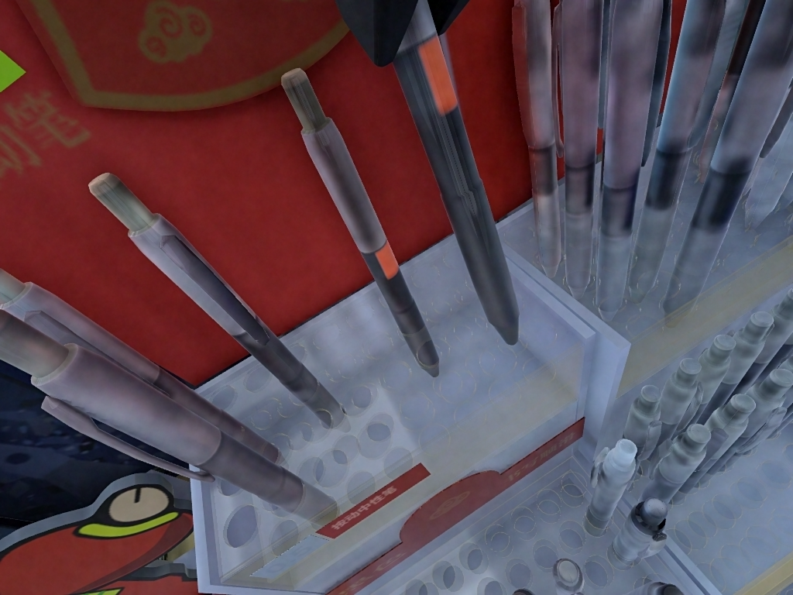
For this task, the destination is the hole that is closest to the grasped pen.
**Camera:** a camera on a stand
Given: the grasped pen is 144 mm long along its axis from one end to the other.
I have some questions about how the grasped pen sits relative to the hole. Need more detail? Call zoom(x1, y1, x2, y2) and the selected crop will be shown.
zoom(420, 250, 580, 410)
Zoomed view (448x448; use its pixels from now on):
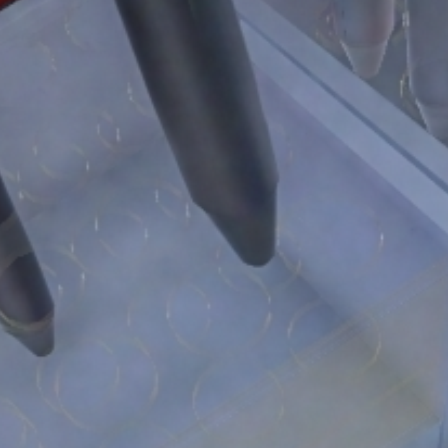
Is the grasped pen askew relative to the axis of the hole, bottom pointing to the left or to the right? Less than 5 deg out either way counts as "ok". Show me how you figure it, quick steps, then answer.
Bottom at (259, 259)
30 mm back along its center line: (195, 67)
If it were straight, that would be at (239, 102)
The difference has a component of 37.5 px to the left
At about 10.32 px/mm, that's 37.5 / 10.32 = 3.6 mm
Its upper end leans asin(3.6 / 30) = 7° that way, so its bottom points to the right
=> Right
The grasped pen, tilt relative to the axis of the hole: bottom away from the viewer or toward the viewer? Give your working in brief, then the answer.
If it were straight, the grasped pen would be seen about 30° from end-on
It's seen about 43° from end-on
Its upper end leans 43 - 30 = 13° away from the viewer, so its bottom points toward the viewer
=> Toward
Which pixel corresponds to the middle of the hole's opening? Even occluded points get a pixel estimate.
(218, 305)
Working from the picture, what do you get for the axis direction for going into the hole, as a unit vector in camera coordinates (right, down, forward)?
[0.29, 0.60, 0.75]
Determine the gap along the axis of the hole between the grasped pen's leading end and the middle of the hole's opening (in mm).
10.4 mm
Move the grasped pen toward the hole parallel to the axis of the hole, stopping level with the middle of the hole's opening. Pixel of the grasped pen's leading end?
(264, 301)
